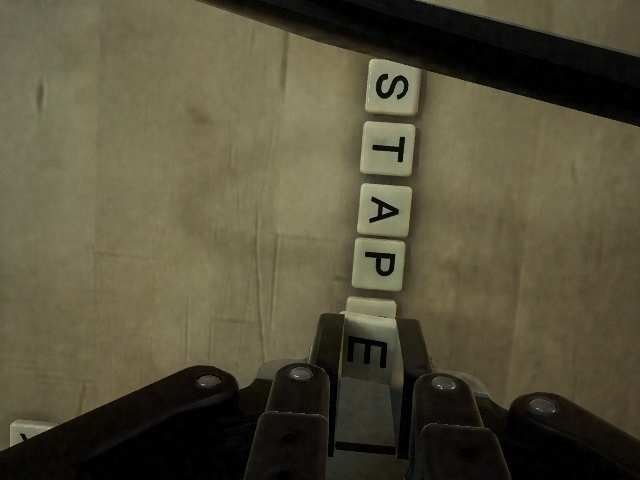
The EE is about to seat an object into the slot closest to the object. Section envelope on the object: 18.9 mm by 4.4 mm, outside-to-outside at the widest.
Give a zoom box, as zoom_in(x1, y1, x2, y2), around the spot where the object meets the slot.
zoom_in(220, 240, 460, 480)
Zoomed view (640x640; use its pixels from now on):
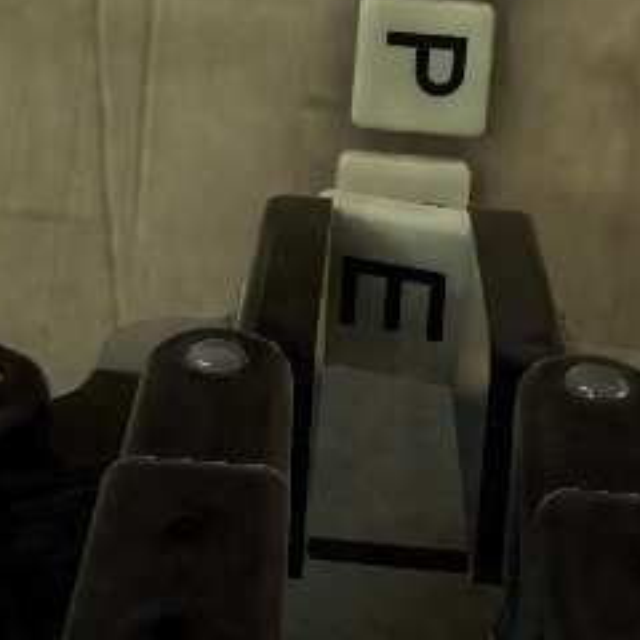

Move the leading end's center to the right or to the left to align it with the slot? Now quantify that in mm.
right, 2.8 mm

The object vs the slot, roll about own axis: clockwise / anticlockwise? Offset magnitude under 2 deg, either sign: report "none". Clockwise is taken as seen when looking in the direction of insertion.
clockwise

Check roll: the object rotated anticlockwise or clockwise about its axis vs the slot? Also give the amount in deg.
clockwise, 13 deg

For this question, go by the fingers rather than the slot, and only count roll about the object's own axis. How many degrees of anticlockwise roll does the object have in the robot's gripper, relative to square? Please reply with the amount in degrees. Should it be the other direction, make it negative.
-12

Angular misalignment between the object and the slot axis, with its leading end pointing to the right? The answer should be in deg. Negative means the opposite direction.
0

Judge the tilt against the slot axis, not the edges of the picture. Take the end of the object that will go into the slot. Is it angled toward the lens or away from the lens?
Away from the lens

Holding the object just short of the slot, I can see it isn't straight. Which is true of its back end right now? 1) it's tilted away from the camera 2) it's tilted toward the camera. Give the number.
2
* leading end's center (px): [388, 367]
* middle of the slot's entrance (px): [396, 555]
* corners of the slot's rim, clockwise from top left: [308, 536], [483, 552], [488, 576], [307, 559]
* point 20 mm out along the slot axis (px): [412, 382]
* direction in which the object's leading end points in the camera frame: [-0.05, 0.96, 0.29]

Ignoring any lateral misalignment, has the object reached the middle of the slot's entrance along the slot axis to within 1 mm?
no
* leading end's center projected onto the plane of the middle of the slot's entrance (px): [371, 553]
